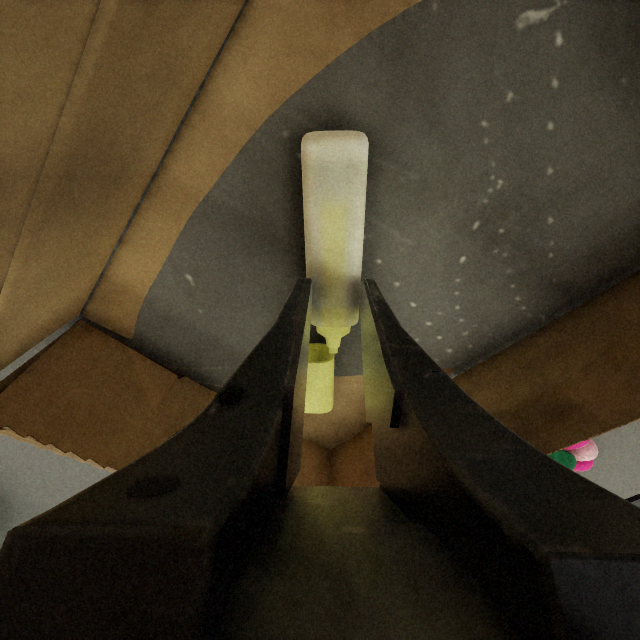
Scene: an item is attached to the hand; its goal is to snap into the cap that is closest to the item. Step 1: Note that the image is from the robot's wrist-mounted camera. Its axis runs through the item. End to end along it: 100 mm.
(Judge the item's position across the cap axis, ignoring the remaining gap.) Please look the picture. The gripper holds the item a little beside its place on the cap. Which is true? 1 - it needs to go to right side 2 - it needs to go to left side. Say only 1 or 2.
2
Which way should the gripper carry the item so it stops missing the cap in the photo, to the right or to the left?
It should carry it to the left.
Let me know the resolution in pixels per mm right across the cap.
1.9
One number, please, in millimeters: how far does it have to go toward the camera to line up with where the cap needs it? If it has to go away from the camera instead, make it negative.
-2.3 mm
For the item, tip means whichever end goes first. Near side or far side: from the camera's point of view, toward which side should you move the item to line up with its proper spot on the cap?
Far side
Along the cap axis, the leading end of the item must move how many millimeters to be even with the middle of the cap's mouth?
1.8 mm
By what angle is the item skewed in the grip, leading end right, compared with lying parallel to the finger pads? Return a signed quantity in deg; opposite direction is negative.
1.0
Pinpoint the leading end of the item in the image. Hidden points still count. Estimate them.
[333, 352]
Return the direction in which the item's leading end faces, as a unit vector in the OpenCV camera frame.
[0.02, 0.79, 0.61]
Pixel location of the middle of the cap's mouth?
[311, 352]
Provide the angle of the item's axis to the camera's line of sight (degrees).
46.9 degrees
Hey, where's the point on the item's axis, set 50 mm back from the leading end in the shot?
[333, 266]
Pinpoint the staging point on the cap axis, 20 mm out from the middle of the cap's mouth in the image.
[310, 322]
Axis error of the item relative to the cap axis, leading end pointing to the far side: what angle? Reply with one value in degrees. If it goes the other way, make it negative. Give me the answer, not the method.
1.3
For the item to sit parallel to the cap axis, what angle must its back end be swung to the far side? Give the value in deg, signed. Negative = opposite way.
1.3
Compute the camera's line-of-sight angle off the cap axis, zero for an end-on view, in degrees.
48.2 degrees
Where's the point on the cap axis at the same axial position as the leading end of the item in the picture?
[311, 350]
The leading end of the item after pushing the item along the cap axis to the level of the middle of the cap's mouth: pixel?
[333, 355]
